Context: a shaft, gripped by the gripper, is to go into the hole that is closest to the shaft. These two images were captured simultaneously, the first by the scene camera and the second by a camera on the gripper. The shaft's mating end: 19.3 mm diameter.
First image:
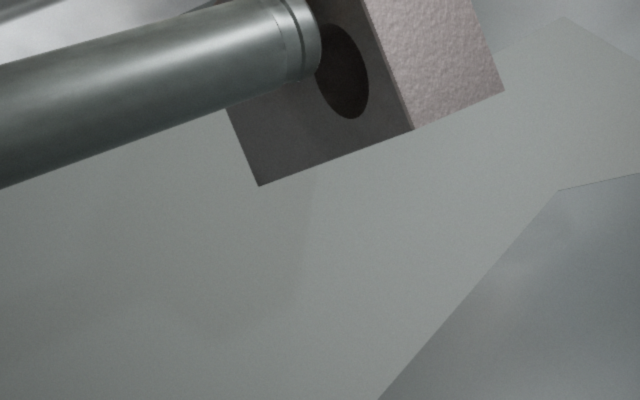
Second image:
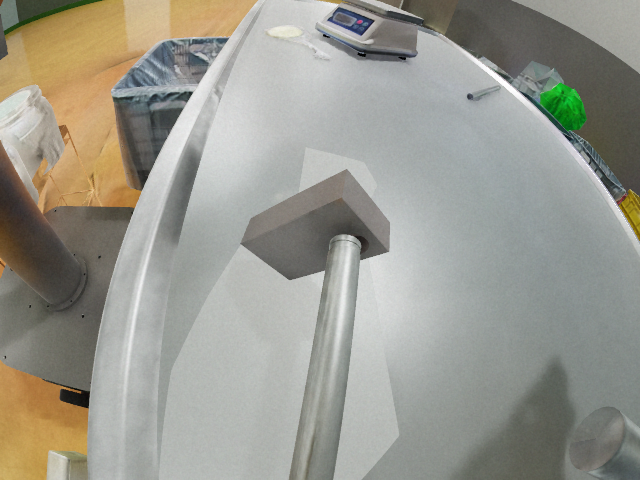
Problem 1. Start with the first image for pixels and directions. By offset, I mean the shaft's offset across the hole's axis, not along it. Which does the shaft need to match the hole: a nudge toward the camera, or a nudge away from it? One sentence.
It needs a nudge away from the camera.

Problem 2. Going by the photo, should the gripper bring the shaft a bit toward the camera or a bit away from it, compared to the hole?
A bit away from the camera, 1 mm.

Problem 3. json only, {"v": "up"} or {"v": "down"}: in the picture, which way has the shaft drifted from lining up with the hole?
{"v": "up"}

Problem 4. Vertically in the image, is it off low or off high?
High

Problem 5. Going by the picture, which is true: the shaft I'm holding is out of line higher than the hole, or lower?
higher
